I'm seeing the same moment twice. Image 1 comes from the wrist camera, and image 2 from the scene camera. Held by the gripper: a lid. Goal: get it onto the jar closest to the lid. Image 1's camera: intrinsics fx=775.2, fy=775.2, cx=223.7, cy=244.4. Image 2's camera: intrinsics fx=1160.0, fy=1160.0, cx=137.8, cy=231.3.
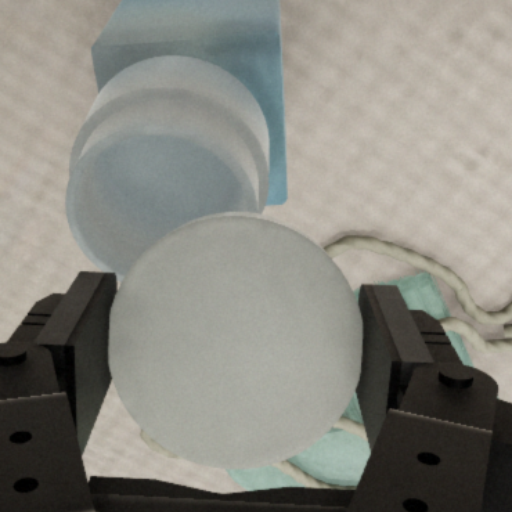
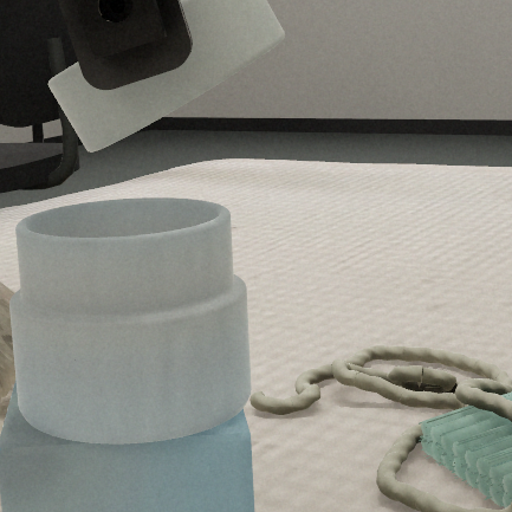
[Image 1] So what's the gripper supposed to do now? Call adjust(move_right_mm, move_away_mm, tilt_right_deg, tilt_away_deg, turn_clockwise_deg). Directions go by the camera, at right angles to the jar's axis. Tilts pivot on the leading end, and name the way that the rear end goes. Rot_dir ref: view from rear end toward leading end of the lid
adjust(-20.4, -11.5, 4, 27, 0)
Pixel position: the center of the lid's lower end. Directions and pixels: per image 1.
(237, 327)
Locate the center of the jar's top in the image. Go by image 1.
(160, 215)
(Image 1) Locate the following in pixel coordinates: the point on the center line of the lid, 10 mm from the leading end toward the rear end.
(235, 336)
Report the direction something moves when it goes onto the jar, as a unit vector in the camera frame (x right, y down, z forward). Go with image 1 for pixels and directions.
[0.05, -0.53, 0.84]
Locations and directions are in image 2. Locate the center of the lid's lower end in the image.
(186, 95)
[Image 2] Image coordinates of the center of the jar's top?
(122, 216)
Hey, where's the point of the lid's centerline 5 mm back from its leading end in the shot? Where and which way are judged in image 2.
(175, 75)
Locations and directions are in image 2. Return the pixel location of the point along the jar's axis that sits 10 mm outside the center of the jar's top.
(119, 169)
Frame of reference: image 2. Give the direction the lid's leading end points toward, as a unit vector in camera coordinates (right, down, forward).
[0.51, 0.85, 0.14]
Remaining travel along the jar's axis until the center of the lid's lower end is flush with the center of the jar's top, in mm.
23 mm
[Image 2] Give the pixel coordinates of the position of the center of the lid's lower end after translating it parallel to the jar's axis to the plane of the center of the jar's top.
(192, 197)
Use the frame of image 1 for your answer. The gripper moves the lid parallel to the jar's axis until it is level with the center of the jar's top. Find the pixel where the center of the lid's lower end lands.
(240, 267)
